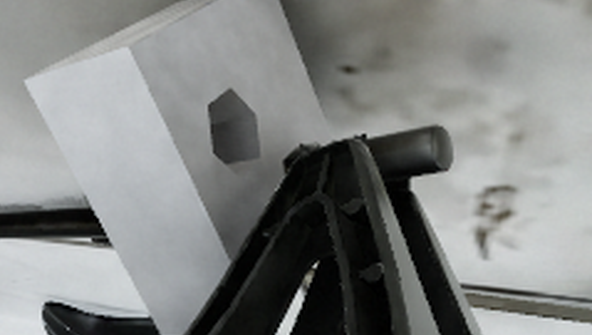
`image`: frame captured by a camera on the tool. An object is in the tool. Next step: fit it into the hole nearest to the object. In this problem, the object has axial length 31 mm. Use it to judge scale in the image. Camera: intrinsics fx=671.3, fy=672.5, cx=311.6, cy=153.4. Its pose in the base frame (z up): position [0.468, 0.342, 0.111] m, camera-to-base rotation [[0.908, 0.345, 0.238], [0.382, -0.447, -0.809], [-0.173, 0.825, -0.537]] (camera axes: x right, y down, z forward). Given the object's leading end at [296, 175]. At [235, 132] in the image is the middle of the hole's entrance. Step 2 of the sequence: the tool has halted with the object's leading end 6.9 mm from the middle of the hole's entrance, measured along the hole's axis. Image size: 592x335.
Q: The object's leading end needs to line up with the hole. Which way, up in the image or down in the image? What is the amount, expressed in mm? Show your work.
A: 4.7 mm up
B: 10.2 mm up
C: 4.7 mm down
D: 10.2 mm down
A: Leading end at [296, 175], hole at [235, 132]
Gap along the axis ≈ 6.9 mm
Pushed straight in, it lands at [268, 179]
Its miss has a component of 52.4 px down in the image
Scale that way ≈ 5.12 px/mm
Offset = 52.4 / 5.12 = 10.2 mm
Answer: B
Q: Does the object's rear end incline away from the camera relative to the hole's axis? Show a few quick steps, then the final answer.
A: Leading end at [296, 175]
30 mm back along its center line: [436, 148]
If it were straight, that would be at [442, 151]
The difference has a component of 4.7 px toward the camera
At about 2.02 px/mm, that's 4.7 / 2.02 = 2.3 mm
Its rear end leans asin(2.3 / 30) = 4° that way, so its leading end points away from the camera
Answer: No
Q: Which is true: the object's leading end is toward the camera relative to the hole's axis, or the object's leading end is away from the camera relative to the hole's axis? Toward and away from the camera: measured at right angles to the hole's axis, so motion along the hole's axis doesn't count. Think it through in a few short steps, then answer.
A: Leading end at [296, 175], hole at [235, 132]
Gap along the axis ≈ 6.9 mm
Pushed straight in, it lands at [268, 179]
Its miss has a component of 23.3 px away from the camera
Scale that way ≈ 2.98 px/mm
Offset = 23.3 / 2.98 = 7.8 mm
Answer: Away
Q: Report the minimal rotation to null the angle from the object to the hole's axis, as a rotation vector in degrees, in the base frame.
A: [-1, 1, -4]
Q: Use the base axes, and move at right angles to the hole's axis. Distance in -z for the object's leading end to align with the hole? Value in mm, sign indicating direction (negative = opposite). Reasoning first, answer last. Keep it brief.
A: Move down in the image ≈ -10.2 mm, along [0.51, -0.38, 0.77]
Move away from the camera ≈ -7.8 mm, along [0.62, -0.46, -0.63]
z: -10.2 × 0.77 + -7.8 × -0.63 = -2.9 mm
Answer: 2.9
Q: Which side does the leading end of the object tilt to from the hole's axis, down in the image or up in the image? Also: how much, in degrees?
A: 2° down
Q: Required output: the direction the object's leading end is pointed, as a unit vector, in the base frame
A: [-0.54, -0.84, -0.03]
